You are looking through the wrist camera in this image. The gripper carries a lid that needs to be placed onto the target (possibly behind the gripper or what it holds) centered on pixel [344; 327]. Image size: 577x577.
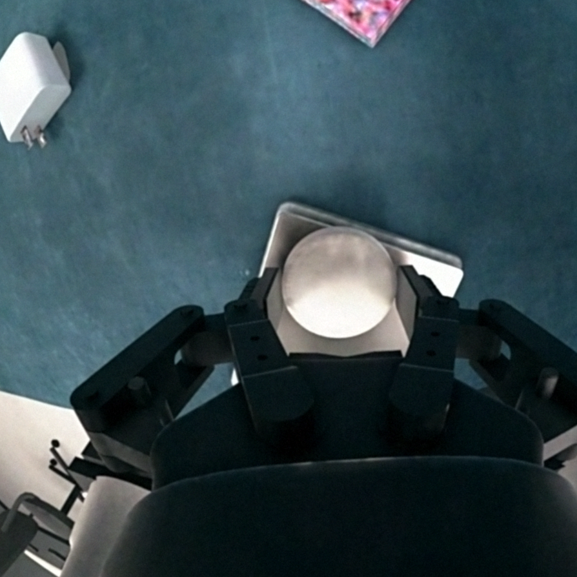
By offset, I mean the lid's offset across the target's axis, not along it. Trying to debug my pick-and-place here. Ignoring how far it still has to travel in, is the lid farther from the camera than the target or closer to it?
Closer
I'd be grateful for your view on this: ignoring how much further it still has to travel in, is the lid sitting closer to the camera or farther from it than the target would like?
closer
